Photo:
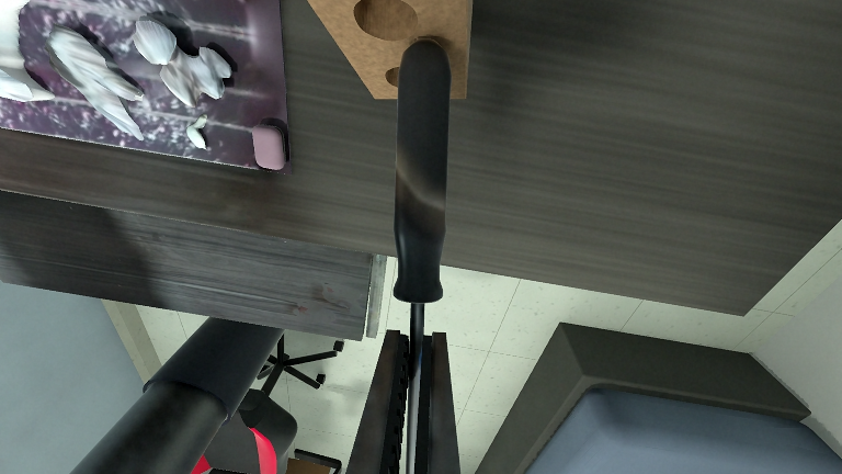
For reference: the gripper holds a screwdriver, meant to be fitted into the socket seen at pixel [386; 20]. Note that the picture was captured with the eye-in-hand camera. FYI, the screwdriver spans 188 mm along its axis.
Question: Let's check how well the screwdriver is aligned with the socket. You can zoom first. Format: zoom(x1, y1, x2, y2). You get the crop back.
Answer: zoom(240, 0, 580, 340)
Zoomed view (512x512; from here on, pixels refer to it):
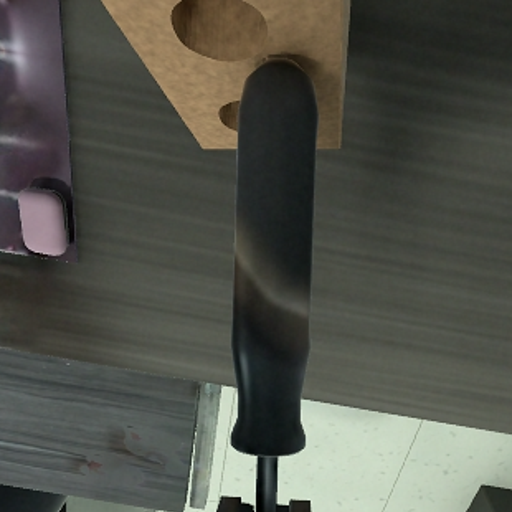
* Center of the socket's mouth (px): [220, 30]
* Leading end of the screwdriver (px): [279, 66]
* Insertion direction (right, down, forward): [0.06, -1.00, -0.04]
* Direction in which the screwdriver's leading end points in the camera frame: [0.03, -1.00, -0.04]
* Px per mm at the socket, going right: 4.9
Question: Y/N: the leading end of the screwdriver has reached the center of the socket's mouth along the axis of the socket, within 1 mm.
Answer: Yes
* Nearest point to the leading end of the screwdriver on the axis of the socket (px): [220, 32]
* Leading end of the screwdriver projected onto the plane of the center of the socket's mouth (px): [280, 65]
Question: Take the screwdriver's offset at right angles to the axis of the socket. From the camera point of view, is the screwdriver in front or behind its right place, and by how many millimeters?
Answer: Behind, 8.9 mm
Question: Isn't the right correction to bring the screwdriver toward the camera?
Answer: Yes
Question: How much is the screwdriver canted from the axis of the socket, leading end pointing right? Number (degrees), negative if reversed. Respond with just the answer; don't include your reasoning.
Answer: -2
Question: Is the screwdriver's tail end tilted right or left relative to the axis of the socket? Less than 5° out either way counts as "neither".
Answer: neither
